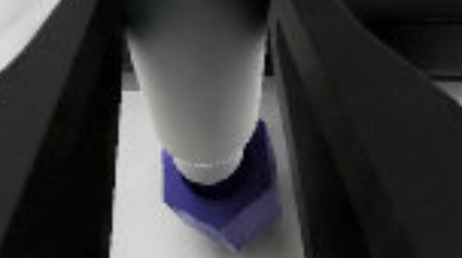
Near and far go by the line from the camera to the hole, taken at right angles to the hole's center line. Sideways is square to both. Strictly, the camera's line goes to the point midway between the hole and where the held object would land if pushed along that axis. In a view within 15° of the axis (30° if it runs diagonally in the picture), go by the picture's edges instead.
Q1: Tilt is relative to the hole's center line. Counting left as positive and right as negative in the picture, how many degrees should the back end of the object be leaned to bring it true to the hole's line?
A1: 6.9°

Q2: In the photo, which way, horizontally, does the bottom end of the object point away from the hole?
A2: Left

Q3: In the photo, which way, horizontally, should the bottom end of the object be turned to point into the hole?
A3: Right
